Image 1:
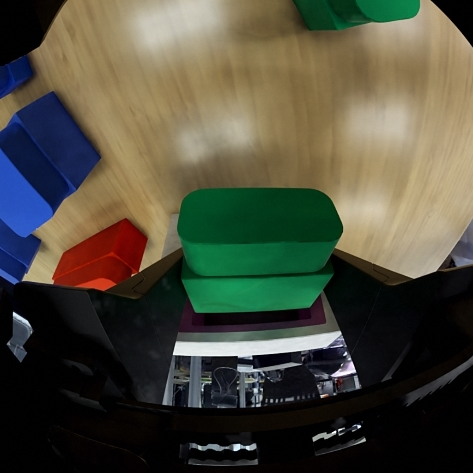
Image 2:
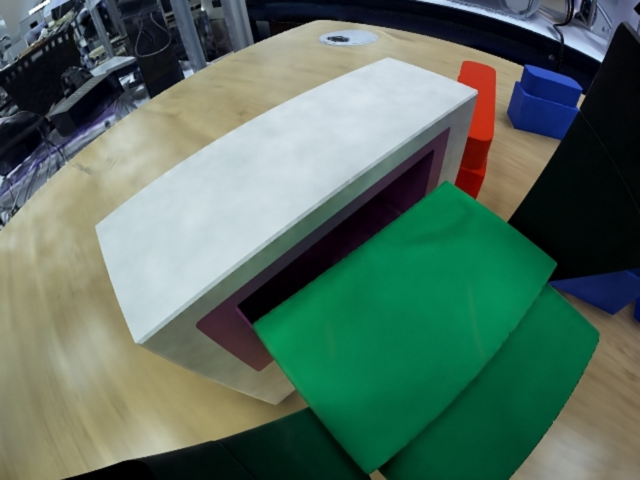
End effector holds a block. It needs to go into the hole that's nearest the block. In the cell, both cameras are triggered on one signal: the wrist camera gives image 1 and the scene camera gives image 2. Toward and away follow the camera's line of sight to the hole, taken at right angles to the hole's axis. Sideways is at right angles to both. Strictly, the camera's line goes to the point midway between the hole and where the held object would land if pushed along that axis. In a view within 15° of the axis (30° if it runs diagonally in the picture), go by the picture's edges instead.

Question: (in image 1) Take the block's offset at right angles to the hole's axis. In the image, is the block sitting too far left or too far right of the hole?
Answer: Right
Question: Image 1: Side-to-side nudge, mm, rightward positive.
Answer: -1.3 mm
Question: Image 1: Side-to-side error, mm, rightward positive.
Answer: 1.3 mm
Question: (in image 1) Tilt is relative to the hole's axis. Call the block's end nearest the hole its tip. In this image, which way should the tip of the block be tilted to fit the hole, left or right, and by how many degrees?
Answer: Right, 5 degrees
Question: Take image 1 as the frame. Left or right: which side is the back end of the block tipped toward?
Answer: Right
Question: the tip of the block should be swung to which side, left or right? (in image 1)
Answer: right
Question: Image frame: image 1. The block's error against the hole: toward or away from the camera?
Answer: Away
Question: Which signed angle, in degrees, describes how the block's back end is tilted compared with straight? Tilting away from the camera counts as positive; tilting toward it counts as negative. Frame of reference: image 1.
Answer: -2°
